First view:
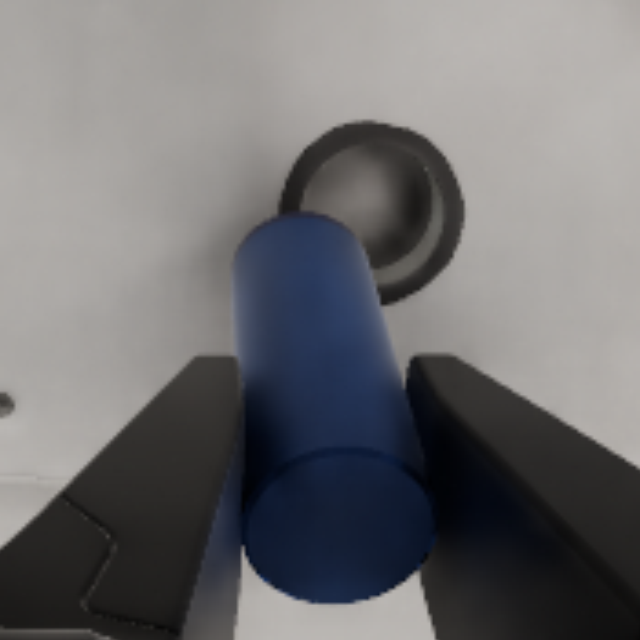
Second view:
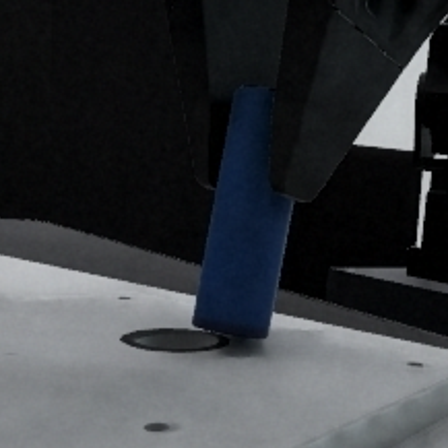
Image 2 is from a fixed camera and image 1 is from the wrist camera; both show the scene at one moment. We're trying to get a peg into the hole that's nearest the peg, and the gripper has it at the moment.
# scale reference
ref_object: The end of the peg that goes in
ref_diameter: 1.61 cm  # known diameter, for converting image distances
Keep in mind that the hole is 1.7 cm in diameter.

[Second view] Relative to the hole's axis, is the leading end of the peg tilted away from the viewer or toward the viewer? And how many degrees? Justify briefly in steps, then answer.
If it were straight, the peg would be seen about 78° from end-on
It's seen about 86° from end-on
Its rear end leans 86 - 78 = 8° away from the viewer, so its leading end points toward the viewer
So: toward, 8°
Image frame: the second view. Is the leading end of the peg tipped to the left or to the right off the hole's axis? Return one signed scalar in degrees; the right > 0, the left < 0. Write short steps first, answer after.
Leading end at (230, 332)
50 mm back along its center line: (272, 99)
If it were straight, that would be at (242, 85)
The difference has a component of 33.4 px to the right
At about 5.04 px/mm, that's 33.4 / 5.04 = 6.6 mm
Its rear end leans asin(6.6 / 50) = 8° that way, so its leading end points to the left
So: -8
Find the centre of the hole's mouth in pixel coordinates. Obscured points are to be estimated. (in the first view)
(373, 215)
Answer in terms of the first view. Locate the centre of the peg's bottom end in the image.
(299, 273)
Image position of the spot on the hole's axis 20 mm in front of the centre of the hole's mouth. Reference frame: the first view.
(399, 252)
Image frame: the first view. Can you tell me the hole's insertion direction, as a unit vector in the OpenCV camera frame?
[0.01, -0.32, 0.95]
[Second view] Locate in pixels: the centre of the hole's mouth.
(176, 339)
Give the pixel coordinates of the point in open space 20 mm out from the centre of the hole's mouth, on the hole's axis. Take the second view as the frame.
(179, 244)
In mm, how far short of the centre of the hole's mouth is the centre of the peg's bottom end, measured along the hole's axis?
2.2 mm
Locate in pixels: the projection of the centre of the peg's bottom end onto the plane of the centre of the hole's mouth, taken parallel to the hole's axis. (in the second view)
(229, 342)
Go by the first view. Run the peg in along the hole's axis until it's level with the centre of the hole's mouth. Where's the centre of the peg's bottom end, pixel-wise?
(298, 269)
